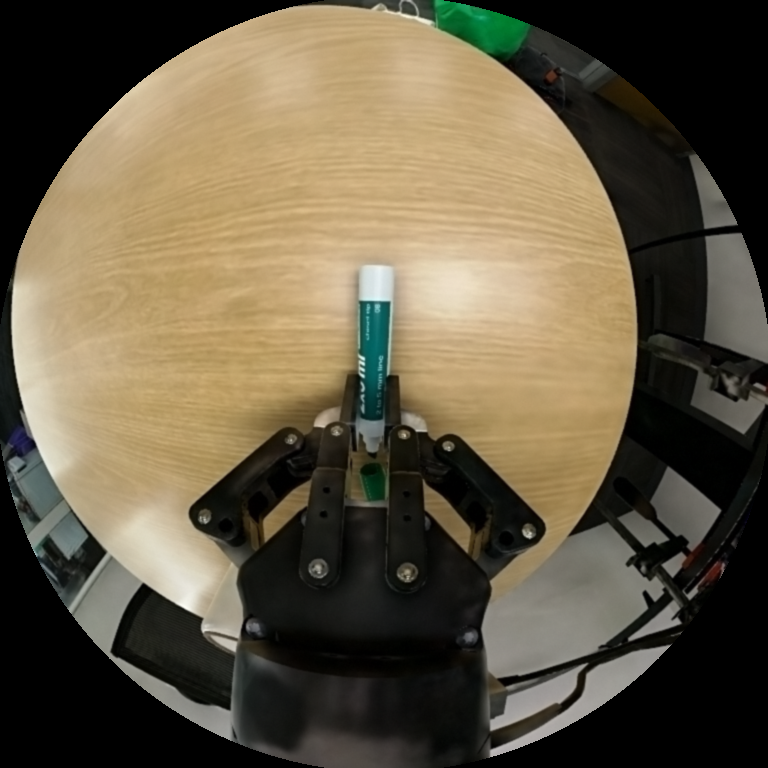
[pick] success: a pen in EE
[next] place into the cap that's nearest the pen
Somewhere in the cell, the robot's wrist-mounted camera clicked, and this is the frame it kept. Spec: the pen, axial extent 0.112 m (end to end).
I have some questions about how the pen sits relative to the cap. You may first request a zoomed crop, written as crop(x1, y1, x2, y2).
crop(330, 410, 430, 510)
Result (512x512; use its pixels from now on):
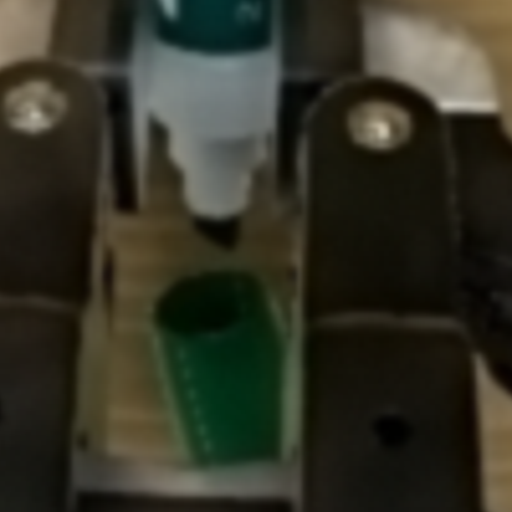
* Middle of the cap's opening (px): (208, 302)
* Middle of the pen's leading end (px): (223, 243)
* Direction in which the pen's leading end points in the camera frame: [-0.04, 0.95, 0.32]
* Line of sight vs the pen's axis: 56°
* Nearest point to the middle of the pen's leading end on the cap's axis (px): (192, 250)
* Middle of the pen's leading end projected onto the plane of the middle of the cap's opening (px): (239, 295)
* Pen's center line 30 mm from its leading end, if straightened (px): (162, 29)
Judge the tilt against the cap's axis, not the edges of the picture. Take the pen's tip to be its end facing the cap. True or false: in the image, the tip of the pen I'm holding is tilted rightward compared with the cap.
False
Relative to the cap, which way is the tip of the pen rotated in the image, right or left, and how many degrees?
Left, 14 degrees
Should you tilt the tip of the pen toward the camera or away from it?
toward
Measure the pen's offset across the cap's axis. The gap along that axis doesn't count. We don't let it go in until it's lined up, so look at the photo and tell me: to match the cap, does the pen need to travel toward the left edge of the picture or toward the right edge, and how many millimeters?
Toward the left edge, 3.9 mm
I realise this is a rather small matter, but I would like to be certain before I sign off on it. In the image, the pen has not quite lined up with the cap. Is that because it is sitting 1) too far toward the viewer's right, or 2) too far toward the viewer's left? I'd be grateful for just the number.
1
